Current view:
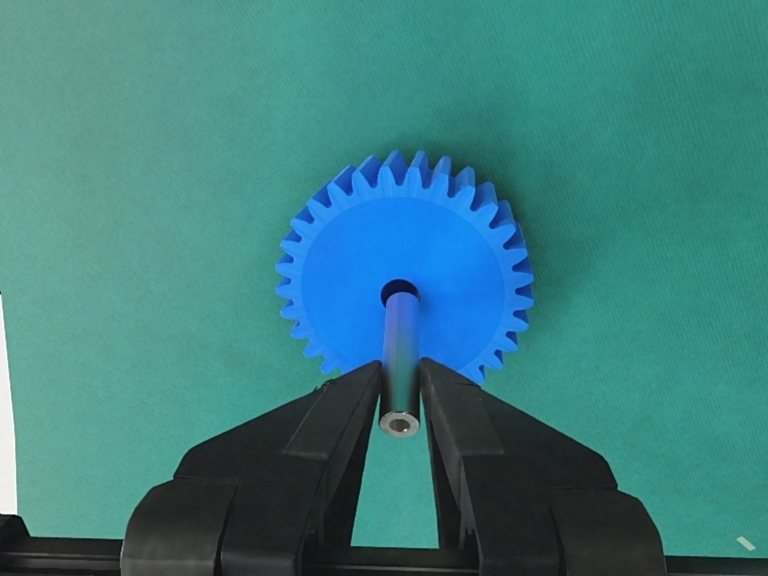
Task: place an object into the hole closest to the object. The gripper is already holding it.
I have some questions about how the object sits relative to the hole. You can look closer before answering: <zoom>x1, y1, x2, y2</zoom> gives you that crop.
<zoom>330, 240, 500, 410</zoom>
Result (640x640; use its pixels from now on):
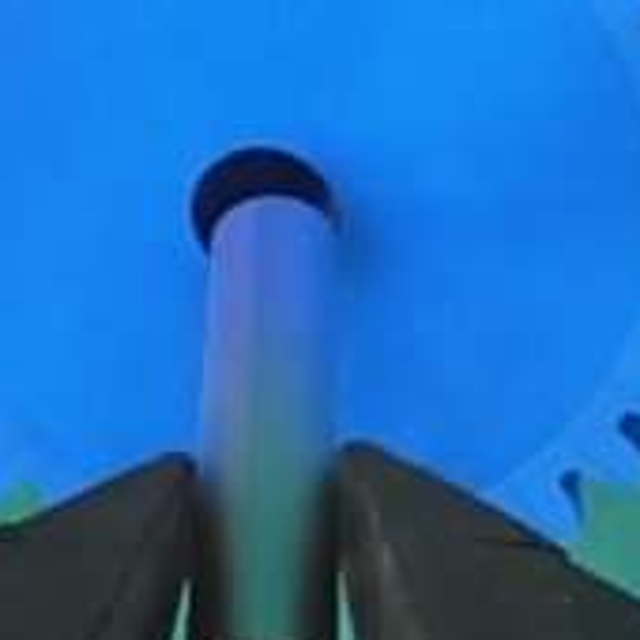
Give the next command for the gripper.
Swing the object's tail end 8° to the left and 13° nearer to the camera, pivoting on its leading end. Shift the object 1.7 mm to the left. Then push it straight in.
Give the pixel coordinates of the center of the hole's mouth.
[263, 215]
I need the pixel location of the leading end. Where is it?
[274, 242]
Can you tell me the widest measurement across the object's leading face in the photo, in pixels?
124 px
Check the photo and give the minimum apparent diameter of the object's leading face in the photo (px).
94 px
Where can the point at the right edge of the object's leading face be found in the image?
[335, 252]
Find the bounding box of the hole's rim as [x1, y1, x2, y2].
[195, 151, 333, 277]
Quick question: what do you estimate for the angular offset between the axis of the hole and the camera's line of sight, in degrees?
27°
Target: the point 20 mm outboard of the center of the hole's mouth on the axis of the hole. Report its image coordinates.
[238, 310]
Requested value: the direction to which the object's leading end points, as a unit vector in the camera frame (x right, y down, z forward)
[0.05, -0.62, 0.78]
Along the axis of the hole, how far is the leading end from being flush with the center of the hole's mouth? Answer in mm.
5.0 mm
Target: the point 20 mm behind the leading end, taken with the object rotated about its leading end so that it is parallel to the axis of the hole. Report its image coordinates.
[249, 342]
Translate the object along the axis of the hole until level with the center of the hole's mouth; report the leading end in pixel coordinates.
[280, 219]
